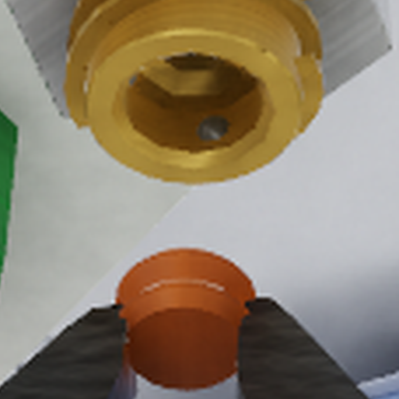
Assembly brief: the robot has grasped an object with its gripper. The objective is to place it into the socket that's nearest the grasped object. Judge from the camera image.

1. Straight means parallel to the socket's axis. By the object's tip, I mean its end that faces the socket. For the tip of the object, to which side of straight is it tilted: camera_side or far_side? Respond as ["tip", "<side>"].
["tip", "far_side"]

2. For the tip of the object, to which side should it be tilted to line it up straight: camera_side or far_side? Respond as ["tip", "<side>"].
["tip", "camera_side"]

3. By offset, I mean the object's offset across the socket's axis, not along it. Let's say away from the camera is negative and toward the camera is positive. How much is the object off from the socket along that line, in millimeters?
-2 mm

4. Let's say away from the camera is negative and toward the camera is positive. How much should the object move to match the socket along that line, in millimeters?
+2 mm
